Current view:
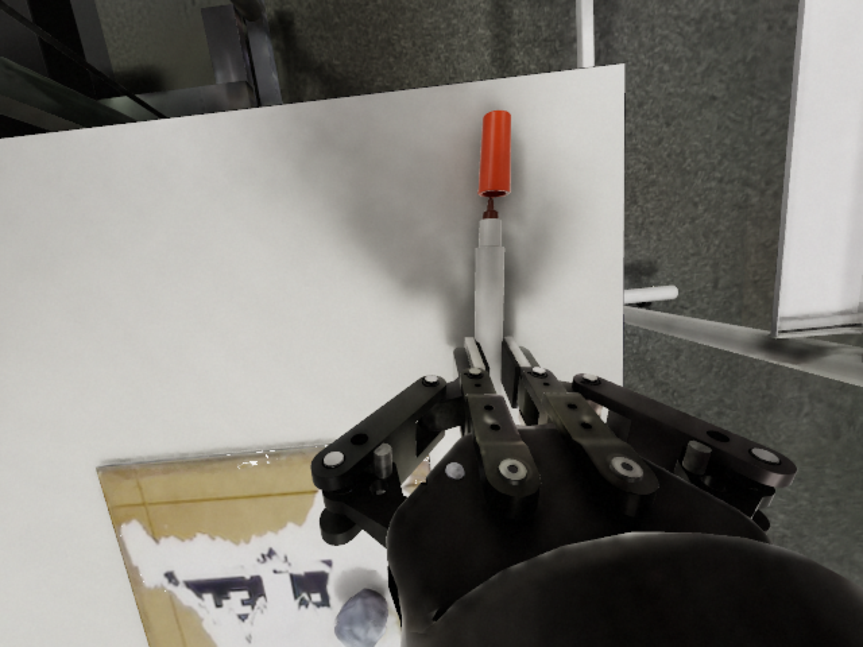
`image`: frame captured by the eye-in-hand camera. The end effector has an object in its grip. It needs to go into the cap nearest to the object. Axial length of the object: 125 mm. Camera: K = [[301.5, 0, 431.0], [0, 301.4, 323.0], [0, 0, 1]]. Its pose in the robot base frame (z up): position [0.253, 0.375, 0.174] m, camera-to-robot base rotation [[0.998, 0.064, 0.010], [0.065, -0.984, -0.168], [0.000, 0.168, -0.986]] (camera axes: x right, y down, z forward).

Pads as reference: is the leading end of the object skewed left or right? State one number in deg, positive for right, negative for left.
0
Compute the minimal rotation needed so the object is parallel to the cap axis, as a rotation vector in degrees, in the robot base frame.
[3, 0, -1]
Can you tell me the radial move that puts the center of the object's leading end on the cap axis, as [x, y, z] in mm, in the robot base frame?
[1.6, 0.1, 0.2]
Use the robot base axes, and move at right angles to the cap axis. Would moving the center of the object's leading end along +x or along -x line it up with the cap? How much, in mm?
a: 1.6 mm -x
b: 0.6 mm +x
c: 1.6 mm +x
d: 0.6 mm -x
c
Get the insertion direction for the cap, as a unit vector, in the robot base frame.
[-0.06, 1.00, 0.00]
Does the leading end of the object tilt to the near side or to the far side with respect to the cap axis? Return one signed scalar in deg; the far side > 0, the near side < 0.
3
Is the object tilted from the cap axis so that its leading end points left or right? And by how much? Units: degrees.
1° left
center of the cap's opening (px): (494, 193)
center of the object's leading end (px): (490, 196)
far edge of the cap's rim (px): (493, 196)
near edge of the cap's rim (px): (494, 191)
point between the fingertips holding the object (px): (487, 352)
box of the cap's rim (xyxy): [482, 190, 505, 196]
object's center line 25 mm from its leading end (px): (490, 245)
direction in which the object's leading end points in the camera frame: [-0.01, -0.99, -0.12]
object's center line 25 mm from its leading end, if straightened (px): (488, 246)
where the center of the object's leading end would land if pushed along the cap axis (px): (490, 194)
